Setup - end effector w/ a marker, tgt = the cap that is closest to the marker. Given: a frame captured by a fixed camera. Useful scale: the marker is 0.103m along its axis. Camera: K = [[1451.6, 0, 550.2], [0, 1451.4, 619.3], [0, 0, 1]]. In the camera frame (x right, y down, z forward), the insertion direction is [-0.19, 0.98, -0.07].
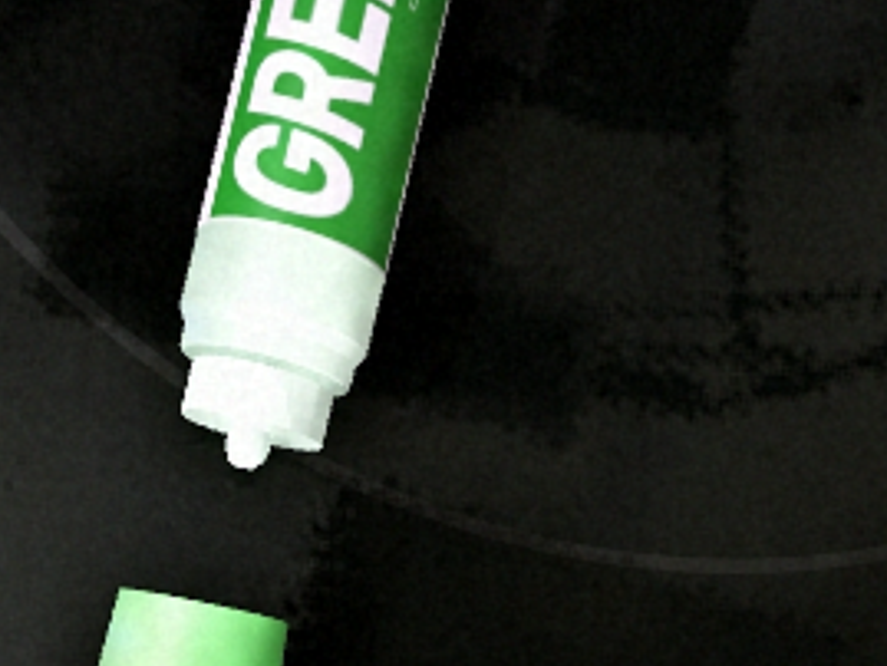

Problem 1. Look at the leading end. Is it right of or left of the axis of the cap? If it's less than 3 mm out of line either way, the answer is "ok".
ok
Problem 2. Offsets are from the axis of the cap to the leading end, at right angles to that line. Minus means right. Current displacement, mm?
-1 mm
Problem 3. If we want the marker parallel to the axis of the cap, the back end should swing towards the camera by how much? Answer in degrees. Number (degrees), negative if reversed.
0
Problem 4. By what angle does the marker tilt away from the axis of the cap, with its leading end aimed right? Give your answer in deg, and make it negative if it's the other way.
-1
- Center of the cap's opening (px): (205, 606)
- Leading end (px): (242, 468)
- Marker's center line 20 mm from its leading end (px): (290, 265)
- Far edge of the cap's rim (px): (205, 608)
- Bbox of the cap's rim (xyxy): [128, 589, 280, 621]
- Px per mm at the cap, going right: 10.8
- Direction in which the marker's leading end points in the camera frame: [-0.21, 0.97, -0.07]
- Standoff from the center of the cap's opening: 13 mm
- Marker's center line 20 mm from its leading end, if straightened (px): (286, 264)
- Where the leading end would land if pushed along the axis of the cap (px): (213, 606)
